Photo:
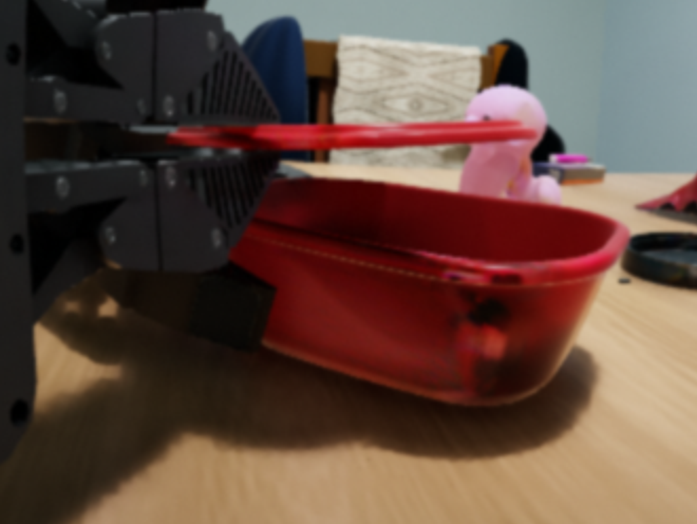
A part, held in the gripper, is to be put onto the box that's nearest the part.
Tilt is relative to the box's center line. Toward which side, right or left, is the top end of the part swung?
left

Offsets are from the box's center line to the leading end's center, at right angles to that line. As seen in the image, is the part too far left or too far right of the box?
Too far left

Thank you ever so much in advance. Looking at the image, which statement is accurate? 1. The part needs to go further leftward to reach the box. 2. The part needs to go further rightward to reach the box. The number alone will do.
2

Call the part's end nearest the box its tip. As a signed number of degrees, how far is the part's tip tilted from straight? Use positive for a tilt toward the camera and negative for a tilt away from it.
+3°
